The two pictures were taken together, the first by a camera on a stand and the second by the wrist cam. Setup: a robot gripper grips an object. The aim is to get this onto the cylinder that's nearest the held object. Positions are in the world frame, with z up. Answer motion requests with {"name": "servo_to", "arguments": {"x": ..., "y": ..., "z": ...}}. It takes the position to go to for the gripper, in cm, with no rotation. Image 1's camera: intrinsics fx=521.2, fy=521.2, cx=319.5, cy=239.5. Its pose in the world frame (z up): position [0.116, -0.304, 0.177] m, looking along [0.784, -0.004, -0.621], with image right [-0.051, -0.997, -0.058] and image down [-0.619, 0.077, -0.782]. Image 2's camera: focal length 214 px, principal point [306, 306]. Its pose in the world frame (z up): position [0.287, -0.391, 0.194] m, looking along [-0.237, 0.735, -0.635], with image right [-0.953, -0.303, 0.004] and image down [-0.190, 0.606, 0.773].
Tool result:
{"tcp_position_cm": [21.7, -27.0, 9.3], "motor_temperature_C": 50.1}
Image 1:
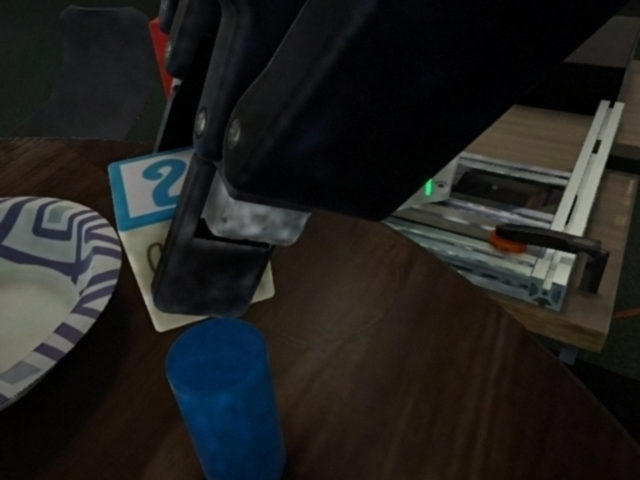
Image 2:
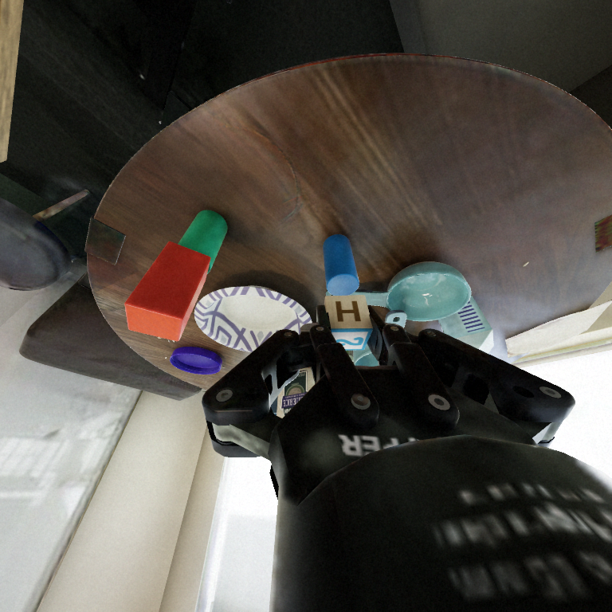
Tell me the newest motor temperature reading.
50.1 C
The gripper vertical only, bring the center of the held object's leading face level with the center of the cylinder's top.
{"name": "servo_to", "arguments": {"x": 21.7, "y": -27.0, "z": 6.7}}
